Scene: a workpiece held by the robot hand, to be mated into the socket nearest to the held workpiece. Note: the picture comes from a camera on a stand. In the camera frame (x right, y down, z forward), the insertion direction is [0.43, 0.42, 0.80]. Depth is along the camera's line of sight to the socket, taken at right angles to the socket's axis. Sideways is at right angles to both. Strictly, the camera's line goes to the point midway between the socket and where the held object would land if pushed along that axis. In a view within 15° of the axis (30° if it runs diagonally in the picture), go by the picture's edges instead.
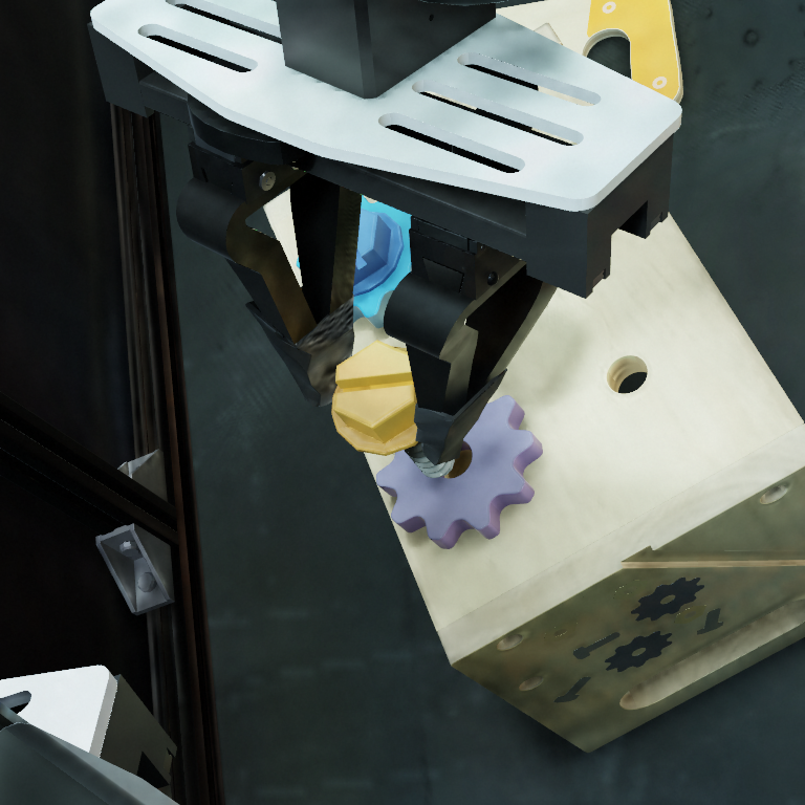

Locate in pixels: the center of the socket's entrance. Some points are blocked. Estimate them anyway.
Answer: (452,458)
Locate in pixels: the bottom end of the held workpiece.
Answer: (438,462)
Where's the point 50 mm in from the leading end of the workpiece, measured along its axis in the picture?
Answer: (385,395)
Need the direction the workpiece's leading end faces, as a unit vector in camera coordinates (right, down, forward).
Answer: [0.32, 0.42, 0.85]
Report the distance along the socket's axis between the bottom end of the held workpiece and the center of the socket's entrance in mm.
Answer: 2.0 mm
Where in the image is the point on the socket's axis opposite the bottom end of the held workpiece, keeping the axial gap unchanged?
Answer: (449,456)
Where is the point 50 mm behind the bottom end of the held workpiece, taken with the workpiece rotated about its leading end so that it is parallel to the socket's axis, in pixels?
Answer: (366,394)
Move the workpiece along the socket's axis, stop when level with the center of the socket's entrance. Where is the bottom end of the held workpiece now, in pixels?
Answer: (440,464)
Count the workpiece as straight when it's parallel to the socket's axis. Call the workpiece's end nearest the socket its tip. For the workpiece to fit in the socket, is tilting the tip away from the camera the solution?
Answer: No
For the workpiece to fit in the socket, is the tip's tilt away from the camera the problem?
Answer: Yes
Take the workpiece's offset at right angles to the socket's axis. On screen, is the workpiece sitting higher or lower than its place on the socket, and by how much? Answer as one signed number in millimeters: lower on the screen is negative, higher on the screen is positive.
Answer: -3.9 mm
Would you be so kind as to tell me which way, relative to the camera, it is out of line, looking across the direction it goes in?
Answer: Away from the camera
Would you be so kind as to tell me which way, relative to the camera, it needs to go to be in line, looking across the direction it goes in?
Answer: Toward the camera
